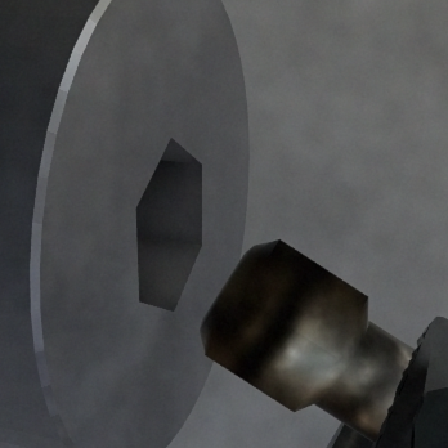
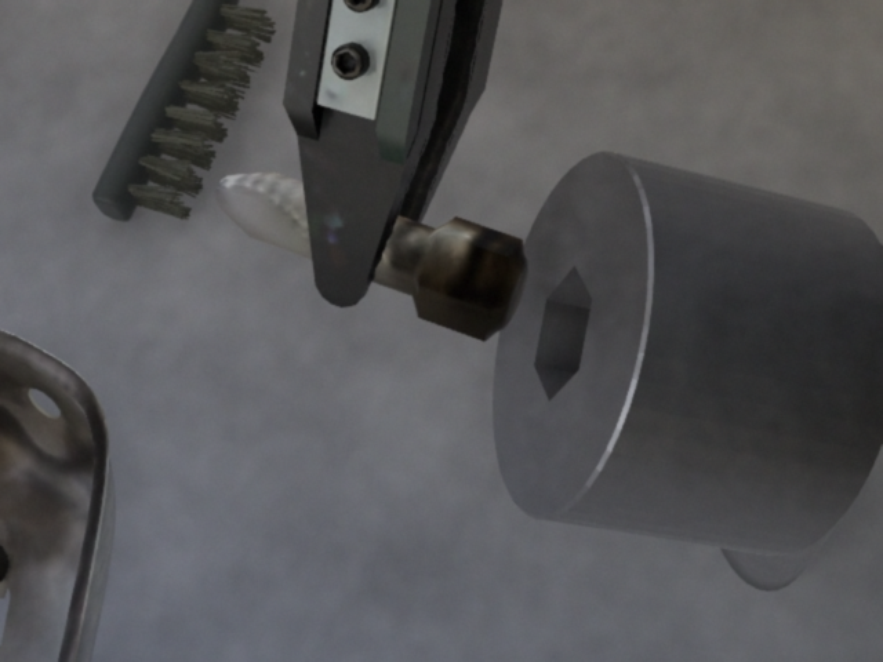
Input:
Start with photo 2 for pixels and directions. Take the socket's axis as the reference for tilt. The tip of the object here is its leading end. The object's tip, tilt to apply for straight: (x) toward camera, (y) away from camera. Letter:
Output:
y
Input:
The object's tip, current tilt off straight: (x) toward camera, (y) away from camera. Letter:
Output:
x
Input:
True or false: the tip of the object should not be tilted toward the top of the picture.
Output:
False
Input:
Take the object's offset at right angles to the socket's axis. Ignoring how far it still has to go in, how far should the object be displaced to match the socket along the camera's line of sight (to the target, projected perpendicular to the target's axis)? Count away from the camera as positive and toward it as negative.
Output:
-3.6 mm
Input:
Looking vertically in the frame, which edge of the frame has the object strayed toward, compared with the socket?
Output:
The top edge
